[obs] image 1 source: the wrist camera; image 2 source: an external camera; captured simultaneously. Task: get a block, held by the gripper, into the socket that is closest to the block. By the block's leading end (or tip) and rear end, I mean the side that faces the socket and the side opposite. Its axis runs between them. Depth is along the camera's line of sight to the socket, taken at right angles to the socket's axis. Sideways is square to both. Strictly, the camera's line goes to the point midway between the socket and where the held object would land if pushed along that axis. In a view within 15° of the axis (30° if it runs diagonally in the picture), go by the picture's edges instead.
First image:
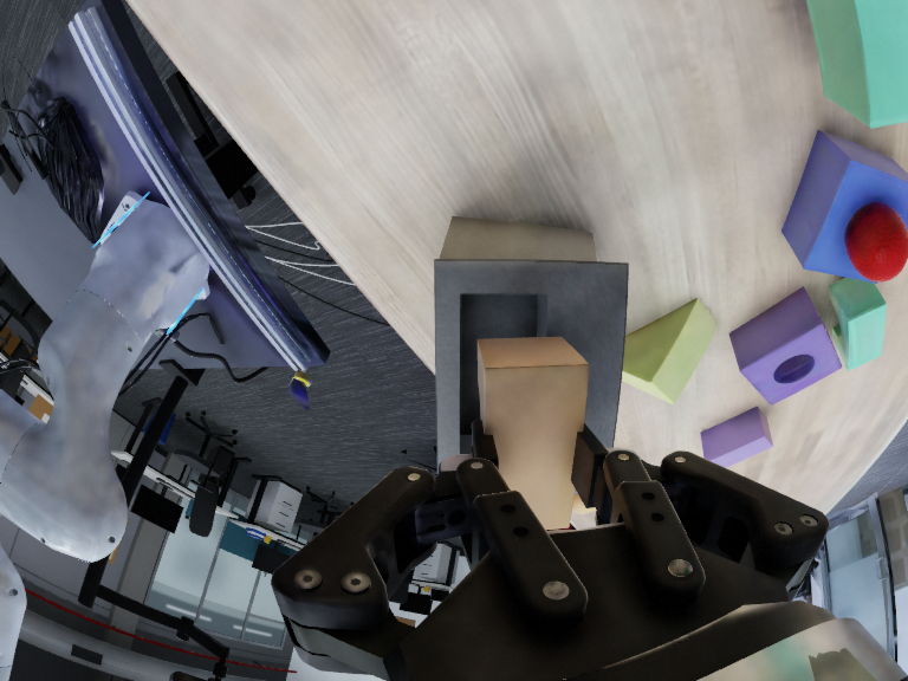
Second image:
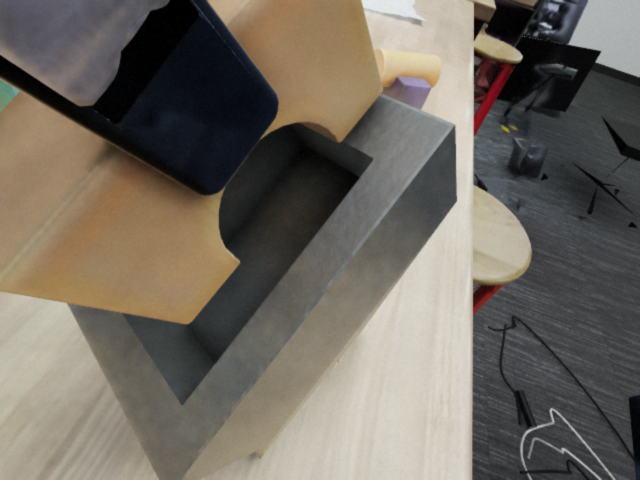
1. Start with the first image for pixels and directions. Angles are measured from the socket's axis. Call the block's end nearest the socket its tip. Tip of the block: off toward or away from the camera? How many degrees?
Toward, 4.8°
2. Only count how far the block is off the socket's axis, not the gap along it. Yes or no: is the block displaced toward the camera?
No
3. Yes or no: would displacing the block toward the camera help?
Yes
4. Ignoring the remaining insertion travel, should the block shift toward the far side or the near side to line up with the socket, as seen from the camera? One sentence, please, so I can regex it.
It should shift toward the near side.
